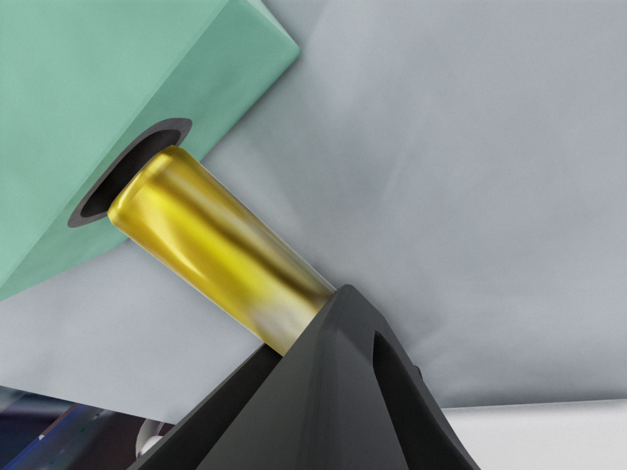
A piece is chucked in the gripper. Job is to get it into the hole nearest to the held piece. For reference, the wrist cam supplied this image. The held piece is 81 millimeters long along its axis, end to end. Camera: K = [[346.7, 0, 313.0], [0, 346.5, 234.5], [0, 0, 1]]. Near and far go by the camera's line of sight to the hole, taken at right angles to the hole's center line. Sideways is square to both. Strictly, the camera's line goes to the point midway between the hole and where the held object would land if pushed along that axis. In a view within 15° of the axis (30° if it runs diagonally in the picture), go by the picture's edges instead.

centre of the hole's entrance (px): (131, 174)
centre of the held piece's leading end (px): (137, 177)
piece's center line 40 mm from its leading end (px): (283, 301)
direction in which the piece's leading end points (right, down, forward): [-0.68, -0.66, -0.32]
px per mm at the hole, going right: 5.4
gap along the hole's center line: 1 mm
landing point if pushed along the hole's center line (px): (133, 173)
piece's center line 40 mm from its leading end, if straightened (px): (275, 325)
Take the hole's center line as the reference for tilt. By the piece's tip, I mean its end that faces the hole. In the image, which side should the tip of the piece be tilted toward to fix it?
Right
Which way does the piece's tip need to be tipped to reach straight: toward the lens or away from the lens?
Away from the lens, by 10°.
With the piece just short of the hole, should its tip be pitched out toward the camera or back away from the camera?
Back away from the camera
